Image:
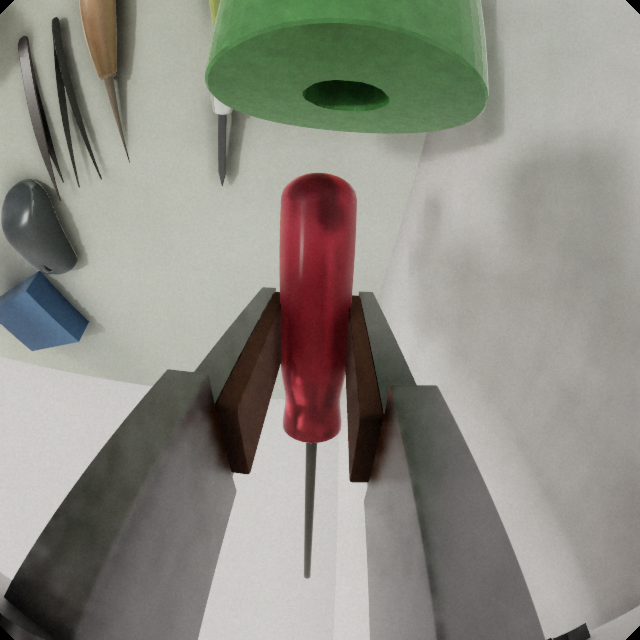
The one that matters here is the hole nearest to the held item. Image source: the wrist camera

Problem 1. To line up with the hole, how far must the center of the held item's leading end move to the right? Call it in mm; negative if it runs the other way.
5
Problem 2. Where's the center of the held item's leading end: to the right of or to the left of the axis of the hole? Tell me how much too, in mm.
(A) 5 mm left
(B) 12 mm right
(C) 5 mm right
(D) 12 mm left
A
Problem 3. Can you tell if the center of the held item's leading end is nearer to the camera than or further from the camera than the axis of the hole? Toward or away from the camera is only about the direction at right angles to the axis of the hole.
Nearer
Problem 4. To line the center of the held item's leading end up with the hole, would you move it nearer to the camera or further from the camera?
Further
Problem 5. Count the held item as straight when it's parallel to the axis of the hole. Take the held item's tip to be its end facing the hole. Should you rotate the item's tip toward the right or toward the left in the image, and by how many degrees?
Toward the right, 2°
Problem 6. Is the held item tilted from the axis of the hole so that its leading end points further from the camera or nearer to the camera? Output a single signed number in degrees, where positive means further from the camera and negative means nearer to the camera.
3
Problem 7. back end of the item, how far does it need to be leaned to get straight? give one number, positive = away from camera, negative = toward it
+3°
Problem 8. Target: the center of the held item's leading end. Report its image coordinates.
[320, 173]
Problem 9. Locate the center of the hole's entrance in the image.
[346, 97]
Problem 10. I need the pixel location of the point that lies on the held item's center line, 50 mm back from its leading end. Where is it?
[312, 372]
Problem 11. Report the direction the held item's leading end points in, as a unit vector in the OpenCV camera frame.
[0.04, -0.96, -0.28]
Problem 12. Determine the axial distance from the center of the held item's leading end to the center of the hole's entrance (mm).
21 mm
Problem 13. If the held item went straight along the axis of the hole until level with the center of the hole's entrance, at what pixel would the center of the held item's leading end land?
[326, 93]
